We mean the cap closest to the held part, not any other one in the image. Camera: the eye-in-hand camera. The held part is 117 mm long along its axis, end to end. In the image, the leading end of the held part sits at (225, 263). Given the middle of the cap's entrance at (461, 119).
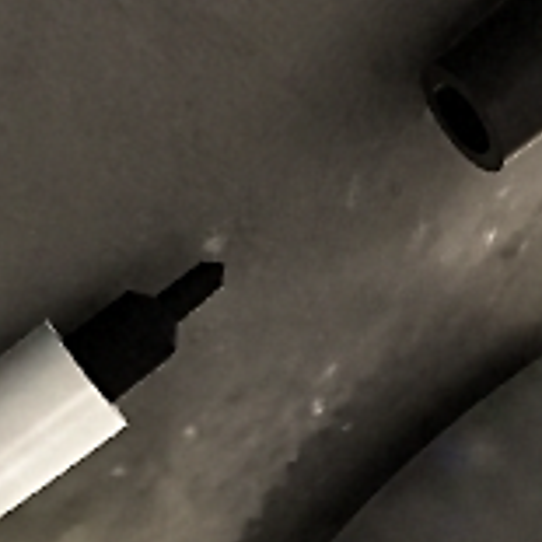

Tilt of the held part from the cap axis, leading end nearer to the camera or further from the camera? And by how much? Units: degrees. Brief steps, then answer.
If it were straight, the held part would be seen about 84° from end-on
It's seen about 83° from end-on
Its tail end leans 84 - 83 = 1° nearer to the camera, so its leading end points further from the camera
Final answer: 1° further
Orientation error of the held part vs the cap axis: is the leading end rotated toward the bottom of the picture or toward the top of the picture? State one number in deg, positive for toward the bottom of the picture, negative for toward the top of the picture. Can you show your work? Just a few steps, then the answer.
Leading end at (225, 263)
20 mm back along its center line: (93, 367)
If it were straight, that would be at (85, 356)
The difference has a component of 13.5 px toward the bottom of the picture
At about 8.3 px/mm, that's 13.5 / 8.3 = 1.6 mm
Its tail end leans asin(1.6 / 20) = 5° that way, so its leading end points toward the top of the picture
Final answer: -5
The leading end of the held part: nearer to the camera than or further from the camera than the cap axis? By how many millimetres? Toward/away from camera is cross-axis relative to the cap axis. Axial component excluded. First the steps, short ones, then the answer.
Leading end at (225, 263), cap at (461, 119)
Gap along the axis ≈ 34.2 mm
Pushed straight in, it lands at (443, 103)
Its miss has a component of 5.5 px further from the camera
Scale that way ≈ 2.85 px/mm
Offset = 5.5 / 2.85 = 1.9 mm
Final answer: 1.9 mm further
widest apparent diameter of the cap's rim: 85 px
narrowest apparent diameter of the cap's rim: 31 px
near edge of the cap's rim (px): (474, 109)
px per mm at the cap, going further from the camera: 2.9
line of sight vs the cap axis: 69°
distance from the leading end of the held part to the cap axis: 3.5 mm
